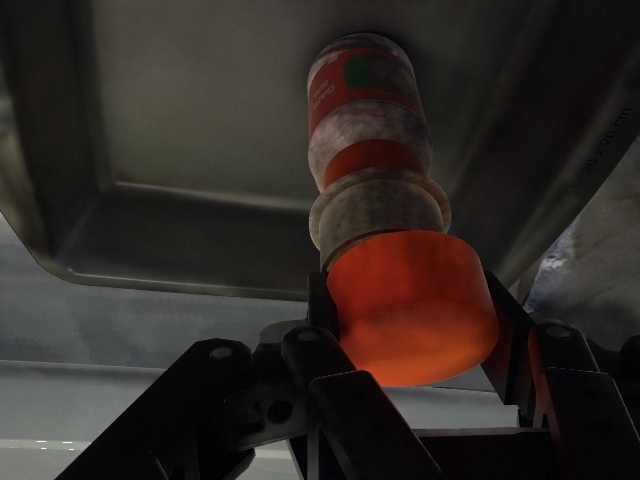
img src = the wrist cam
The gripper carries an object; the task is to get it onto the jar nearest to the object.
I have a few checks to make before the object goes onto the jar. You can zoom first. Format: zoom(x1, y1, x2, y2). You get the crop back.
zoom(260, 170, 520, 430)
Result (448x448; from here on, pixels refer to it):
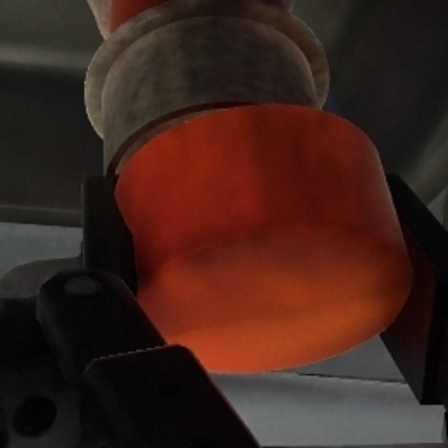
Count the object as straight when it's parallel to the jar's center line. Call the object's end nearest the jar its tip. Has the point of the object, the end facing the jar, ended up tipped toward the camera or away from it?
Toward the camera
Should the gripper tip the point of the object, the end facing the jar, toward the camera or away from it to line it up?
Away from it
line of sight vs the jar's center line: 49 degrees
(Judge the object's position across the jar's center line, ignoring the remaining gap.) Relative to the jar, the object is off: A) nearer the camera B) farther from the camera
A
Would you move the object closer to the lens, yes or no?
No
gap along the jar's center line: 3.4 mm
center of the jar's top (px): (219, 184)
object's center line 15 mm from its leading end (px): (260, 268)
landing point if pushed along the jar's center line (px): (243, 173)
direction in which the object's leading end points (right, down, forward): [-0.06, -0.77, 0.64]
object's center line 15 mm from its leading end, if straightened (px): (259, 262)
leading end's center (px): (245, 189)
